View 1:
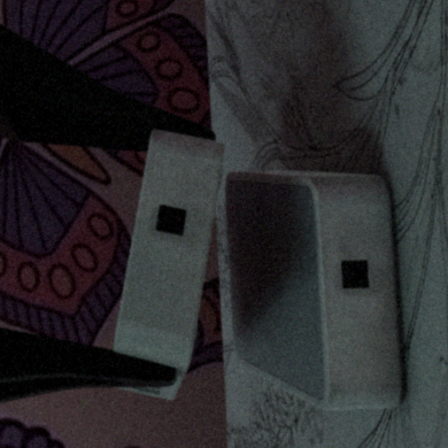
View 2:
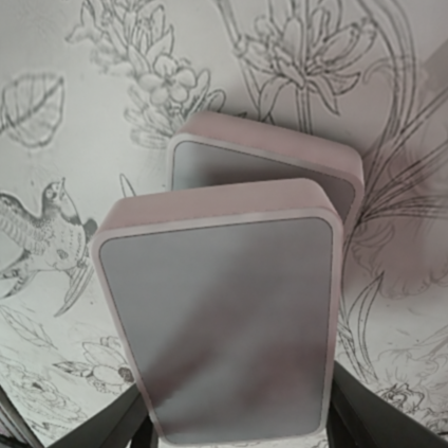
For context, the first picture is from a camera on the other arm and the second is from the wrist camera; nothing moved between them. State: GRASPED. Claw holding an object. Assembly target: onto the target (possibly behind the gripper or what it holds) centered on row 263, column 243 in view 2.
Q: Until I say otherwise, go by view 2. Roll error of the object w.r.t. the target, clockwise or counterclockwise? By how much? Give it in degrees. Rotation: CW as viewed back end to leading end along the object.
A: 15° counterclockwise

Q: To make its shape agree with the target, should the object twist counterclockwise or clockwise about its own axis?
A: Clockwise

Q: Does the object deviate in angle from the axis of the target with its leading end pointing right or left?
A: Left

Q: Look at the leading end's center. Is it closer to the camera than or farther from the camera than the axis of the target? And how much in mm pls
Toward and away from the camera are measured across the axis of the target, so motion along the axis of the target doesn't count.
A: 4.2 mm farther

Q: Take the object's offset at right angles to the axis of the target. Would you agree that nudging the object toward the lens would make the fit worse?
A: No

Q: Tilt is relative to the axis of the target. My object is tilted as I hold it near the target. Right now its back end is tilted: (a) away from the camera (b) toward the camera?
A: b

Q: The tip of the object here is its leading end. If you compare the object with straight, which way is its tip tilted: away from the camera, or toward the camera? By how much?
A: Away from the camera, 14 degrees

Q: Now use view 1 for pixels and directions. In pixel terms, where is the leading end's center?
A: (200,280)

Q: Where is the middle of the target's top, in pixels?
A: (270,279)

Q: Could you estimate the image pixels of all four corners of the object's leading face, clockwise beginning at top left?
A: (229,137), (193,363), (175,403), (205,215)

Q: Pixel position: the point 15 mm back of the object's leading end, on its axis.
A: (152,270)

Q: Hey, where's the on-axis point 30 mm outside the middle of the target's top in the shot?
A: (177,281)

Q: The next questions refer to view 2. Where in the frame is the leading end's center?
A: (229,315)

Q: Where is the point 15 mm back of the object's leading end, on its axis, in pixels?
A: (230,344)

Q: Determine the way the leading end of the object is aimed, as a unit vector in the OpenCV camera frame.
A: [-0.03, -0.57, 0.82]

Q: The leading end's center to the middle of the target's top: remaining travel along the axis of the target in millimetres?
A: 23.5 mm

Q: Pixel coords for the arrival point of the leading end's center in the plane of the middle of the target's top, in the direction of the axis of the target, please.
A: (243,271)

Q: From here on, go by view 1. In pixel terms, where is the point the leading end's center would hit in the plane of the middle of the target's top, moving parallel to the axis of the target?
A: (274,278)
